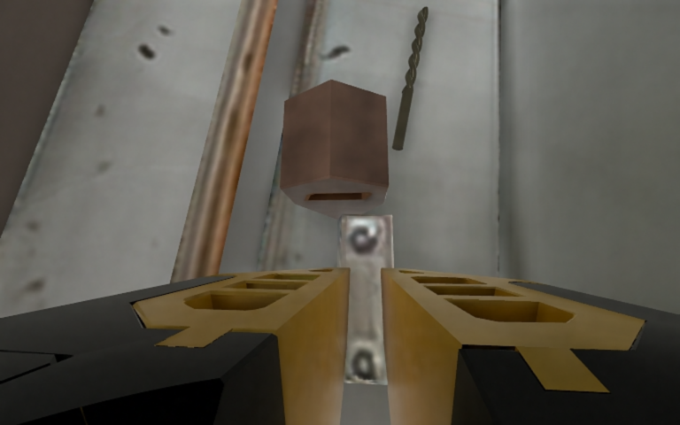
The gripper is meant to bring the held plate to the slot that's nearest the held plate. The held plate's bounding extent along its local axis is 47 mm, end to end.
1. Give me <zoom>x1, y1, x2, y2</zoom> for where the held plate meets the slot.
<zoom>220, 125, 520, 425</zoom>
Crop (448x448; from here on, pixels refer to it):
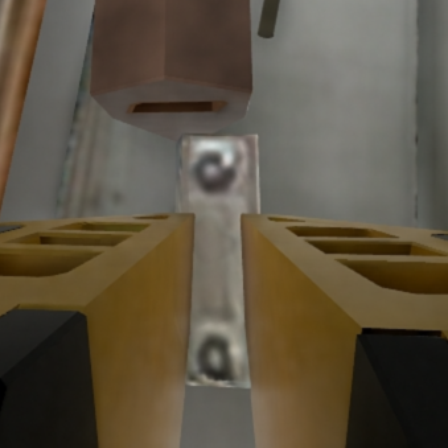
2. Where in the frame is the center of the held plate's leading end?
[215, 134]
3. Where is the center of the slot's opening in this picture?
[174, 107]
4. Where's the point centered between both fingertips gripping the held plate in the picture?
[215, 241]
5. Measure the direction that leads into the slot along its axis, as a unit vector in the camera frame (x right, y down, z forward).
[0.01, -0.98, 0.22]
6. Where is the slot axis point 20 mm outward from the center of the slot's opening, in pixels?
[173, 208]
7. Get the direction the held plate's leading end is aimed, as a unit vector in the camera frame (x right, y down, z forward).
[0.01, -0.97, 0.24]
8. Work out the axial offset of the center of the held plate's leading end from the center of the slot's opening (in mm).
5.0 mm
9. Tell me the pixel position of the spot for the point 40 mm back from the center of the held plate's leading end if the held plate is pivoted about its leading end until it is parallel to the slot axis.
[218, 348]
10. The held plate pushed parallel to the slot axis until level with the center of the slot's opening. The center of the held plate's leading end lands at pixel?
[215, 110]
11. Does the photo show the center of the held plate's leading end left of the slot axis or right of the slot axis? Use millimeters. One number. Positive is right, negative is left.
+8.3
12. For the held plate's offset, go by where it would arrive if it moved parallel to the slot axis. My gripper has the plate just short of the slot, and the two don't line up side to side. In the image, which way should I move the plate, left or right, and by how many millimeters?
Left, 8.3 mm
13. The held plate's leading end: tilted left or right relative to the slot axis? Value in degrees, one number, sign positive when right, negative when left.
0
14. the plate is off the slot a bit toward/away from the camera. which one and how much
away, 2.7 mm
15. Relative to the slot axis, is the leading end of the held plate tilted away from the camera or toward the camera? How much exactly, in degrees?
Away, 1 deg
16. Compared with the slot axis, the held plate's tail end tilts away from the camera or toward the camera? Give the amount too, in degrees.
Toward, 1 deg
